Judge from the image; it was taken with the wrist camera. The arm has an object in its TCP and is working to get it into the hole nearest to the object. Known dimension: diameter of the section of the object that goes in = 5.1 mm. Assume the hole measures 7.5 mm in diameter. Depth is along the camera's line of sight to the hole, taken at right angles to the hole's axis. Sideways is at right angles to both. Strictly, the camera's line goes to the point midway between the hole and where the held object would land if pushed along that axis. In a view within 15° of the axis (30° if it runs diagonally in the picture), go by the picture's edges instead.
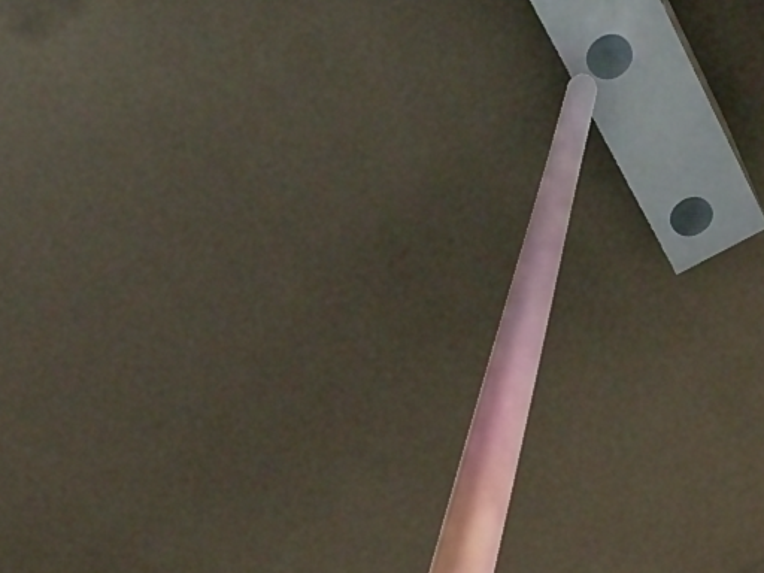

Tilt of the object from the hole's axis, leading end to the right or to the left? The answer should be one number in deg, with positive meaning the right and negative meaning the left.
14
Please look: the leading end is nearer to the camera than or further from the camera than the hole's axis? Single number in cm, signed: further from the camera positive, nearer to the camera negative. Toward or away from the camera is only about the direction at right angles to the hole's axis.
0.18
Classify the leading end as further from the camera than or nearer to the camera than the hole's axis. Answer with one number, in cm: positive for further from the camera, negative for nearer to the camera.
0.18
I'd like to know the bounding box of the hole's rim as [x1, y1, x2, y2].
[586, 33, 632, 79]
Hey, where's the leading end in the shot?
(583, 83)
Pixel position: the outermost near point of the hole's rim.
(602, 35)
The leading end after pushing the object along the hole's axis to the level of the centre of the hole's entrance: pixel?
(582, 79)
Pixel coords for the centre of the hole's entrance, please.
(609, 57)
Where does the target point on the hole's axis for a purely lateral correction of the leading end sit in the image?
(611, 61)
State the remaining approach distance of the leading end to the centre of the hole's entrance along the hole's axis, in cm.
0.18 cm
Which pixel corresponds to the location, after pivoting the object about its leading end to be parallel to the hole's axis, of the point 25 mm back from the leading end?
(605, 156)
